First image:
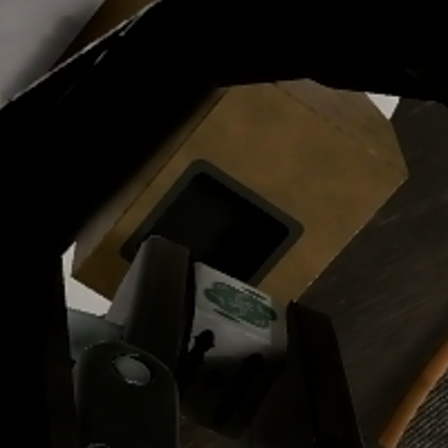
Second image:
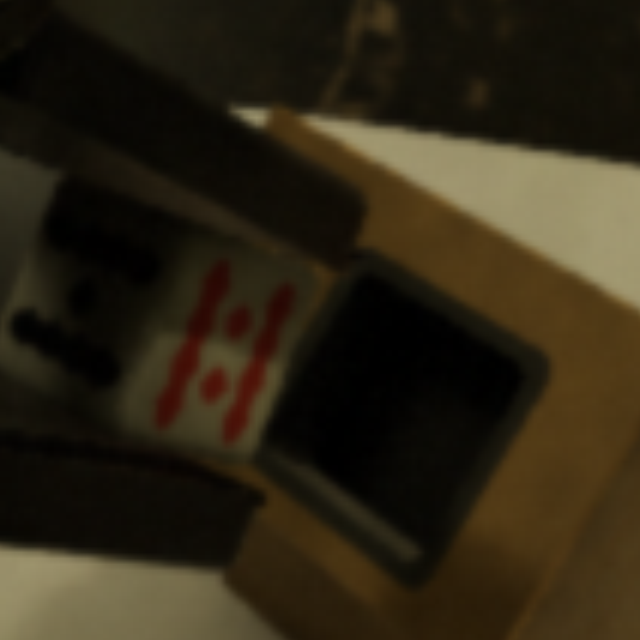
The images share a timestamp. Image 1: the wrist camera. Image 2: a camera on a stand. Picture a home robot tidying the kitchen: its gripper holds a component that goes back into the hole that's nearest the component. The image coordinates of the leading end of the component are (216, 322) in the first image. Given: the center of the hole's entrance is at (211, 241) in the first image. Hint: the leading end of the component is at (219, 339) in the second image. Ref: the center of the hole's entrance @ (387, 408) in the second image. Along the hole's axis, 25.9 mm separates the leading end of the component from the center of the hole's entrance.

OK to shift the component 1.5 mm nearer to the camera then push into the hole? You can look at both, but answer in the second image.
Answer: Not yet. Swing the component's rear end 4° toward the top of the picture and 5° nearer to the camera, pivoting on its leading end. Roll it 9° clockwise, as seen from its rear end. Then make that move, and slide it straight in.
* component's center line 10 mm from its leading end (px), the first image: (216, 355)
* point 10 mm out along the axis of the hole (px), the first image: (213, 273)
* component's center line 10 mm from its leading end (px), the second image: (135, 311)
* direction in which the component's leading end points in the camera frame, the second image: [0.67, 0.34, 0.66]
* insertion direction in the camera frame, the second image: [0.58, 0.39, 0.72]
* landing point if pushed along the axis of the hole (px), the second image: (371, 408)
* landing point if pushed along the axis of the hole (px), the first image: (212, 232)

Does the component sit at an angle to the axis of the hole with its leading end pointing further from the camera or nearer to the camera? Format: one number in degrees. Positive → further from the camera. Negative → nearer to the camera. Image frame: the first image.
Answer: 7

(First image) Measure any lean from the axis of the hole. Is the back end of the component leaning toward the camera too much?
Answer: Yes
